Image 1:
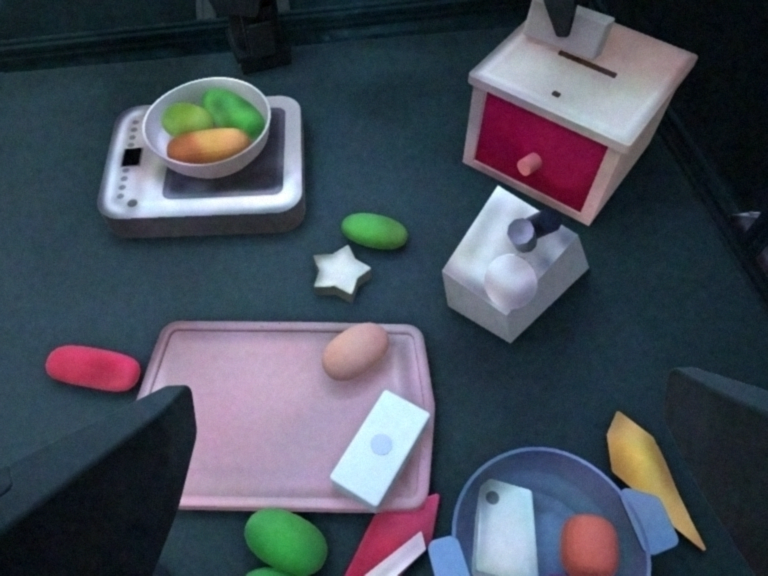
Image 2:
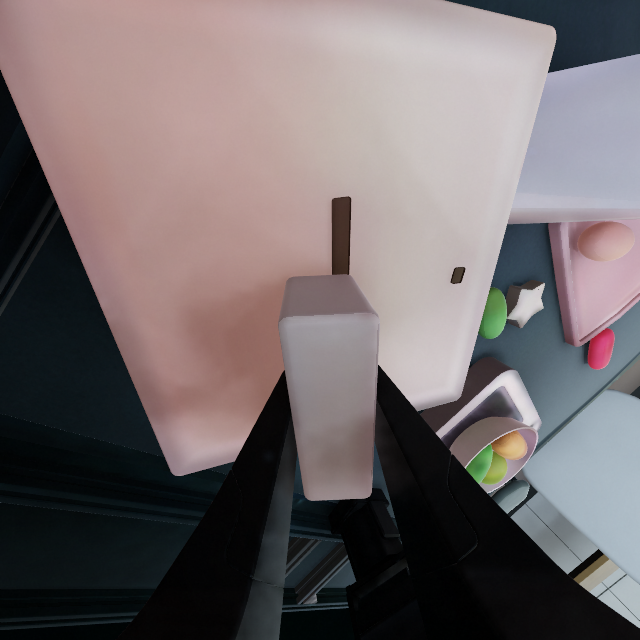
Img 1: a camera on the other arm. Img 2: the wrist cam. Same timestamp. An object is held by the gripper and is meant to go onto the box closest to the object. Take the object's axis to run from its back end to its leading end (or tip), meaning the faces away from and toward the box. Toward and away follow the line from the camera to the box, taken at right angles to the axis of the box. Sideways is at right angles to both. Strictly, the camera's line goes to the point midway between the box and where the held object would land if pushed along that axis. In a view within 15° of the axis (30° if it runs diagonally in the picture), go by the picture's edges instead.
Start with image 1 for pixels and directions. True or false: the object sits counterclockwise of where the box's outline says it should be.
True.
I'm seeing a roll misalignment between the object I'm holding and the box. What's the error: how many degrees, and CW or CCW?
2° CCW
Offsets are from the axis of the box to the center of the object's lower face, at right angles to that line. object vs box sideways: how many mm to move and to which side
26 mm, right
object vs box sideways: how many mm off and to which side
26 mm, left
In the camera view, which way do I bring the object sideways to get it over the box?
To the right
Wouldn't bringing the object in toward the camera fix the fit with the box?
Yes
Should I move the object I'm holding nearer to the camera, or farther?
I should move it nearer.
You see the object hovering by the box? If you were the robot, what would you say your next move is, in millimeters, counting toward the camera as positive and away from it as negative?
+17 mm
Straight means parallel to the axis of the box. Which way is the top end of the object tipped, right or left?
It's tipped right.
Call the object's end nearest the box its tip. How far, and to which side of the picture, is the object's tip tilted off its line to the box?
3° to the left
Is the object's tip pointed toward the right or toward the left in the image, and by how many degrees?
Toward the left, 3°
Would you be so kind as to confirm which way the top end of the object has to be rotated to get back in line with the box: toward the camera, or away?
Toward
